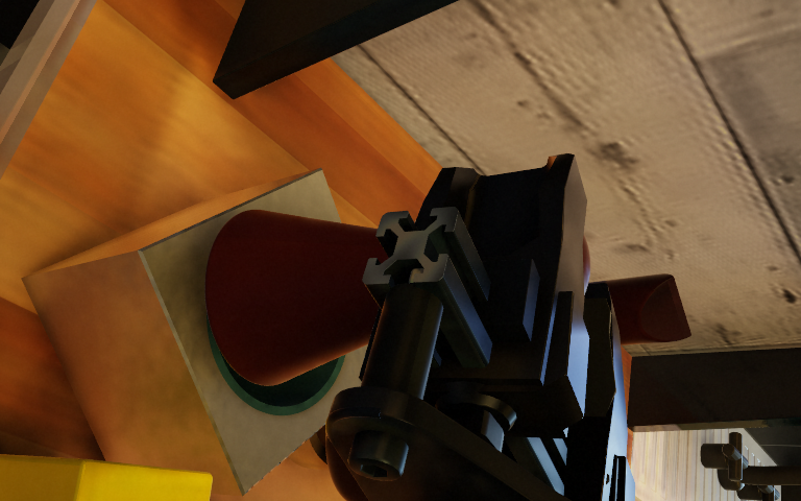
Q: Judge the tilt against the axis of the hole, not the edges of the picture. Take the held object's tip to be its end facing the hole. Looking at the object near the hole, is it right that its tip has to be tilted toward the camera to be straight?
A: No

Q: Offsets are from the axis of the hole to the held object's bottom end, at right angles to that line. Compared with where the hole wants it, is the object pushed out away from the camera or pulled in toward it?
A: Pulled in

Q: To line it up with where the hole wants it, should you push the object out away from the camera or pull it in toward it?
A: Push out

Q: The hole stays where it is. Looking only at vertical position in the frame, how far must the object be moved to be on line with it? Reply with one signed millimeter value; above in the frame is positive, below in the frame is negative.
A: -6 mm
